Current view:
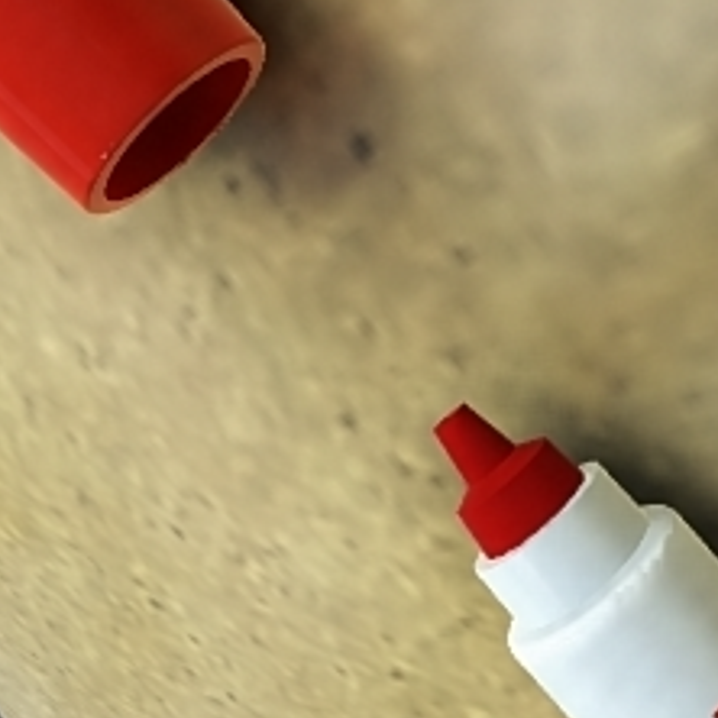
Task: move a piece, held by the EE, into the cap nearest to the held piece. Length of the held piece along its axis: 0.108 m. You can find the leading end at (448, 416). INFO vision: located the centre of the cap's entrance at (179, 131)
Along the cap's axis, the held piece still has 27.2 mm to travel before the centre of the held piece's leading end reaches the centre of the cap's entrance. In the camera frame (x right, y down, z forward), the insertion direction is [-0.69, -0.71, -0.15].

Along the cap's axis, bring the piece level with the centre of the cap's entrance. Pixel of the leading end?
(182, 144)
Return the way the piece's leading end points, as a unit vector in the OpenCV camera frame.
[-0.66, -0.75, -0.05]
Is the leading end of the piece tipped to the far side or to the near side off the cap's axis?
far side
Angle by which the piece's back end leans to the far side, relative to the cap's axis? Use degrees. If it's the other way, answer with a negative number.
-6
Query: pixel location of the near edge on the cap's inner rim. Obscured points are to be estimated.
(159, 110)
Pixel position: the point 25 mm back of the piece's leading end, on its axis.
(664, 661)
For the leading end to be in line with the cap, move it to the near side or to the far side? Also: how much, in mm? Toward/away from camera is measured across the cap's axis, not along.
near side, 3 mm
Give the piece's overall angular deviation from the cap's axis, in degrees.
7°
